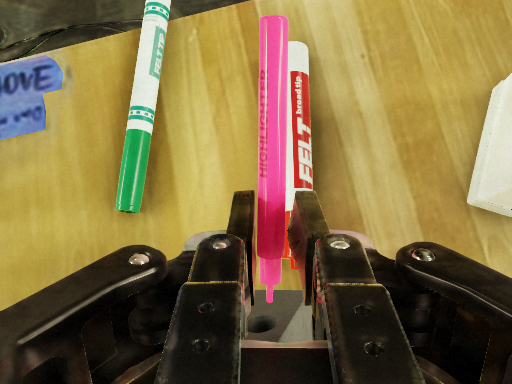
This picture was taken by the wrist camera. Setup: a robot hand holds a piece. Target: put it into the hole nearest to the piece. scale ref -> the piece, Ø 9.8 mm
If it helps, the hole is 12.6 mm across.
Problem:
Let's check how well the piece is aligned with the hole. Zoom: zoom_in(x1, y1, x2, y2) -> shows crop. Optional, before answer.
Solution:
zoom_in(200, 204, 380, 384)
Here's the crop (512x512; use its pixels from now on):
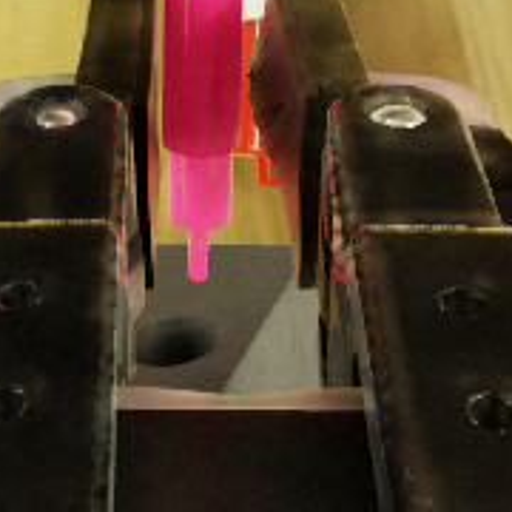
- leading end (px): (198, 280)
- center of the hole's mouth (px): (173, 340)
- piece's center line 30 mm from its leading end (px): (201, 66)
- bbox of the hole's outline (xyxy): [126, 316, 221, 366]
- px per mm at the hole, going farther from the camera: 3.7
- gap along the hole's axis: 7.2 mm
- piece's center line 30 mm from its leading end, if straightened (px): (158, 60)
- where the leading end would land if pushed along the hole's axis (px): (207, 331)
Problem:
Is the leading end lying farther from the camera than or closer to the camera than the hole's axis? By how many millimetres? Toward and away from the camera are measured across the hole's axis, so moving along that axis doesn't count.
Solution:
farther, 0.8 mm
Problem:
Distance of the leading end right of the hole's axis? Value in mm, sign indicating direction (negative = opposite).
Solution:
4.6
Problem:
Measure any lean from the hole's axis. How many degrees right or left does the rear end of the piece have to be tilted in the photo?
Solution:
10° left.
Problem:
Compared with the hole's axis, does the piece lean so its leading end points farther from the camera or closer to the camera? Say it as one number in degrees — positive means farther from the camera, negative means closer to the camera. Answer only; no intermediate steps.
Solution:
8
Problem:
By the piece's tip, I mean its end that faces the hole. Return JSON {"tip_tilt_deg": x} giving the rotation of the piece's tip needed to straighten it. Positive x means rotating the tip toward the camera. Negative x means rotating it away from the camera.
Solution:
{"tip_tilt_deg": 8}
